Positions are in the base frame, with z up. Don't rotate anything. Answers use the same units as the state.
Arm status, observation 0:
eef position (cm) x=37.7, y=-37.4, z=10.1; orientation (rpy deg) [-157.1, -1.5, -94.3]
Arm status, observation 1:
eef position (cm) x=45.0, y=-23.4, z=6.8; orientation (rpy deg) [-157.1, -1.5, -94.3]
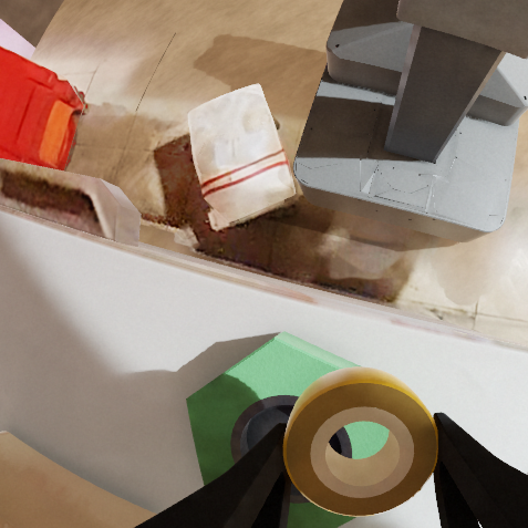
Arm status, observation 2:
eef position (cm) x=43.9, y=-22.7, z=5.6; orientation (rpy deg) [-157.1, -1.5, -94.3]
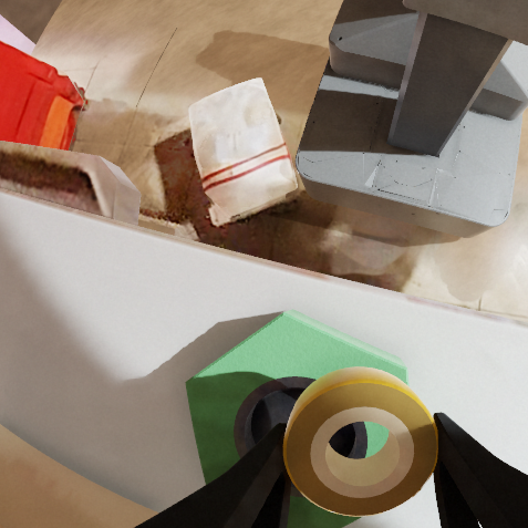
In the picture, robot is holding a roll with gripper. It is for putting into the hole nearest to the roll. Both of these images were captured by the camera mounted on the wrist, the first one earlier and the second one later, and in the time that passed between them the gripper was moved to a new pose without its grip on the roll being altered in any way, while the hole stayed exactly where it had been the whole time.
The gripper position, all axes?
x=43.9, y=-22.7, z=5.6

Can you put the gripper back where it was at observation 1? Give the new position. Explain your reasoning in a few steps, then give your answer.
Now at x=43.9, y=-22.7, z=5.6
Move by x=1.1, y=-0.7, z=1.2
x: 43.9 + 1.1 = 45.0
y: -22.7 - 0.7 = -23.4
z: 5.6 + 1.2 = 6.8
So: x=45.0, y=-23.4, z=6.8
